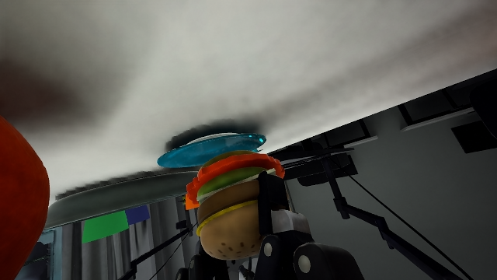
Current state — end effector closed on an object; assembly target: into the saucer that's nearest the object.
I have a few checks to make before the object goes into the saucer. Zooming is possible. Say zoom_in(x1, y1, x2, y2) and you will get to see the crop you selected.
zoom_in(130, 60, 350, 280)
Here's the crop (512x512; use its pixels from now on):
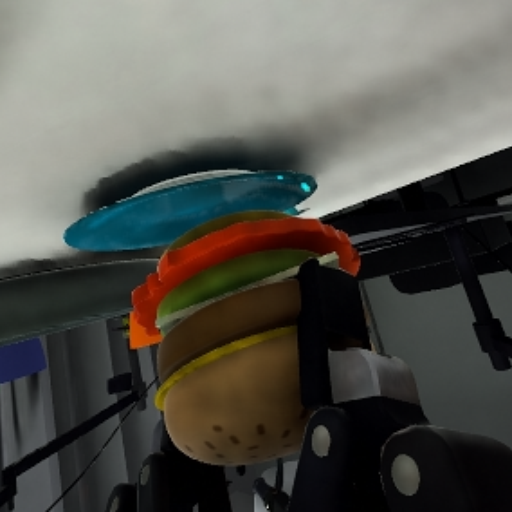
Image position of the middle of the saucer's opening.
(201,218)
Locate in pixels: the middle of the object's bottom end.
(238,254)
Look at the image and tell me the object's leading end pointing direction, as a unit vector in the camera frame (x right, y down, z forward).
[-0.25, -0.74, 0.62]
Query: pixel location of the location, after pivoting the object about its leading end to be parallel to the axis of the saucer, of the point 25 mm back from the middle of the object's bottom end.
(253,320)
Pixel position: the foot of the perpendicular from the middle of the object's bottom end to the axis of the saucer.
(210,262)
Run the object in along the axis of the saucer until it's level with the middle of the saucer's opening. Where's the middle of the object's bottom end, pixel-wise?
(227,209)
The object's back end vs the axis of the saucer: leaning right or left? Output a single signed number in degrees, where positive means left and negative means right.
1
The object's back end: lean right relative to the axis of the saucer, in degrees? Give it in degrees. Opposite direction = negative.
-1
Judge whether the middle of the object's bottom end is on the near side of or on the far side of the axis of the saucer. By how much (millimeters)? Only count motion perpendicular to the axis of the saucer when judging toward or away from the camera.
Unclear from this view: probably between 11.0 mm to the near side and 4.0 mm to the far side. A closer look or another angle would help.
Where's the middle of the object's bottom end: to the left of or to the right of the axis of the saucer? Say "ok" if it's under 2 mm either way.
Right
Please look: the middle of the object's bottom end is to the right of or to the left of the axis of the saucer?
Right
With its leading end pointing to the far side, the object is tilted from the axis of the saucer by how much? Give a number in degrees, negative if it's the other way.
25
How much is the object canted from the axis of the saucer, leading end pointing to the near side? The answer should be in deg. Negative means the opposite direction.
-25
